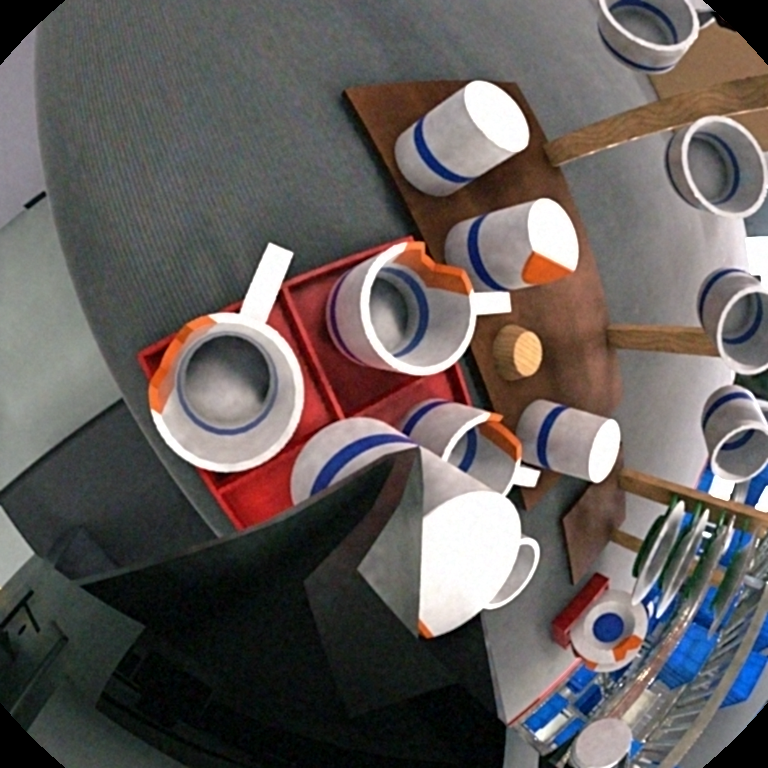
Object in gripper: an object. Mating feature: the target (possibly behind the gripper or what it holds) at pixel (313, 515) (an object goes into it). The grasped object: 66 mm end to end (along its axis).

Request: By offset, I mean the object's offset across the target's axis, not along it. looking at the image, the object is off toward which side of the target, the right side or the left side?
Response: the right side
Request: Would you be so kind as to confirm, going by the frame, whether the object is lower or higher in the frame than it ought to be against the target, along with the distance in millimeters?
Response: Higher, 40.4 mm
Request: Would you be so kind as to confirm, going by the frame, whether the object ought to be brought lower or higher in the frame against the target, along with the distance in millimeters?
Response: Lower, 40.4 mm
